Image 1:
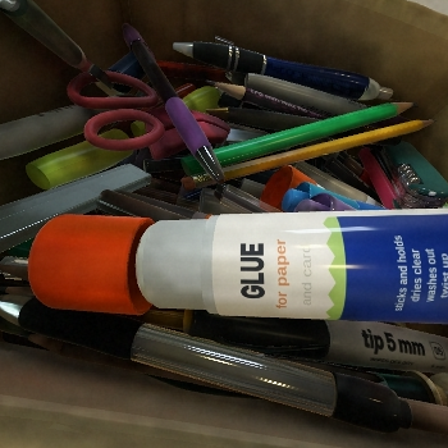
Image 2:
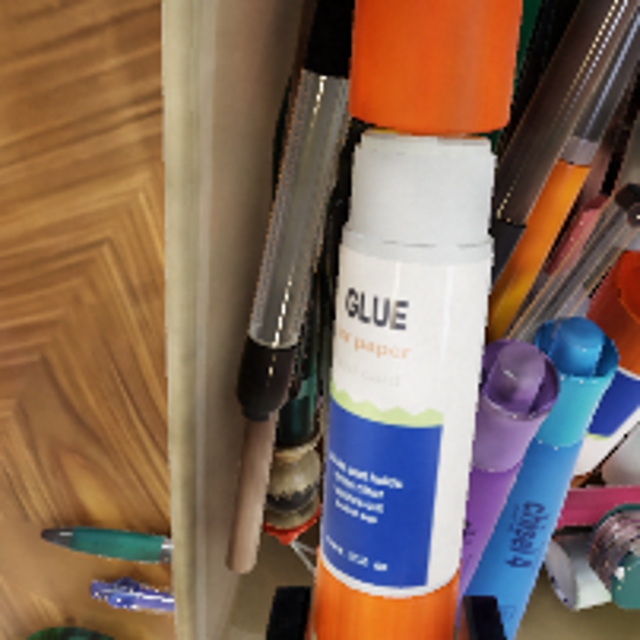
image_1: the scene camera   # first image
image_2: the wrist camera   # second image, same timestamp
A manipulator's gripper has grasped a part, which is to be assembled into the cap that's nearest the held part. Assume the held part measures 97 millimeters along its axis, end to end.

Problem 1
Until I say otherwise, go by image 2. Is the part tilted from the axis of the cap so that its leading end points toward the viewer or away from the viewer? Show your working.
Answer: Leading end at (426, 132)
50 mm back along its center line: (405, 409)
If it were straight, that would be at (405, 393)
The difference has a component of 18.4 px toward the viewer
At about 2.7 px/mm, that's 18.4 / 2.7 = 6.8 mm
Its rear end leans asin(6.8 / 50) = 8° that way, so its leading end points away from the viewer
Answer: Away
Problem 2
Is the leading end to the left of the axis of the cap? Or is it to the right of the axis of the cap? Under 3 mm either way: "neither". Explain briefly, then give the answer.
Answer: Leading end at (426, 132), cap at (427, 117)
Gap along the axis ≈ 2.4 mm
Pushed straight in, it lands at (427, 118)
Its miss has a component of 0.1 px to the right
Scale that way ≈ 5.87 px/mm
Offset = 0.1 / 5.87 = 0.0 mm
Answer: neither
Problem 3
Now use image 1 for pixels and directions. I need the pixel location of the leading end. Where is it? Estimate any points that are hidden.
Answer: (154, 263)
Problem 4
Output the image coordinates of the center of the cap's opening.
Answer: (148, 265)
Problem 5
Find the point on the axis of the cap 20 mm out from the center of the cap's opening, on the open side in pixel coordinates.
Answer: (216, 267)
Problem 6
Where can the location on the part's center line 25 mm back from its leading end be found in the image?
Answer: (241, 261)
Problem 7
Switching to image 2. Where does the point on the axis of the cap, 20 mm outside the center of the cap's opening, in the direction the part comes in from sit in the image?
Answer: (418, 228)
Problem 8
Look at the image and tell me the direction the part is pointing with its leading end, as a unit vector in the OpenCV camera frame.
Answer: [0.06, -0.98, -0.17]
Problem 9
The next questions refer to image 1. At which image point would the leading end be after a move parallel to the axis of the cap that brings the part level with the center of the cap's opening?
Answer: (146, 263)
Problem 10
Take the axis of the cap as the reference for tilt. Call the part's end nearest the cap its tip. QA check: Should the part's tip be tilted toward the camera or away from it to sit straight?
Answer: The tip should be tilted 7° toward the camera.
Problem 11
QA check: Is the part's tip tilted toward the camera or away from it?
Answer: The tip is tilted 7° away from the camera.
